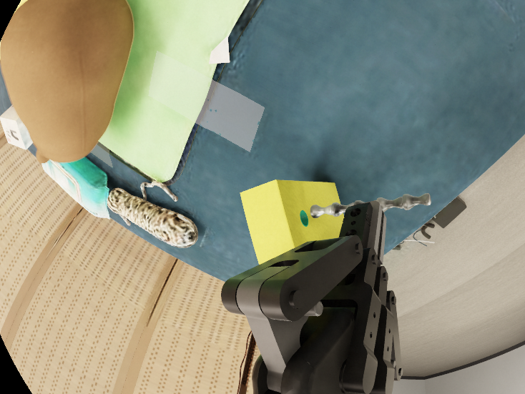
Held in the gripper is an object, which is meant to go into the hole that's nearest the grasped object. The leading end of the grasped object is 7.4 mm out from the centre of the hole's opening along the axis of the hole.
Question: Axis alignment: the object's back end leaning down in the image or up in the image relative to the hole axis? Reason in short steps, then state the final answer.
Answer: Leading end at (313, 211)
50 mm back along its center line: (378, 204)
If it were straight, that would be at (379, 192)
The difference has a component of 11.2 px down in the image
At about 1.53 px/mm, that's 11.2 / 1.53 = 7.3 mm
Its back end leans asin(7.3 / 50) = 8° that way, so its leading end points up in the image
Answer: down
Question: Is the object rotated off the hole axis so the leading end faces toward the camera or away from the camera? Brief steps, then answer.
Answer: If it were straight, the object would be seen about 66° from end-on
It's seen about 55° from end-on
Its back end leans 66 - 55 = 11° toward the camera, so its leading end points away from the camera
Answer: away
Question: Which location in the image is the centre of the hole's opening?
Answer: (304, 218)
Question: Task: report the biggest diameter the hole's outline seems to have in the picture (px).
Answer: 15 px
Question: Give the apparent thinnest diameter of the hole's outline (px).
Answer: 6 px
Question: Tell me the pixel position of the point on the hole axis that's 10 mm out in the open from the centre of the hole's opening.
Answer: (316, 215)
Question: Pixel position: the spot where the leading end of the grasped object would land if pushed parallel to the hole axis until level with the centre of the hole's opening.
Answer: (304, 214)
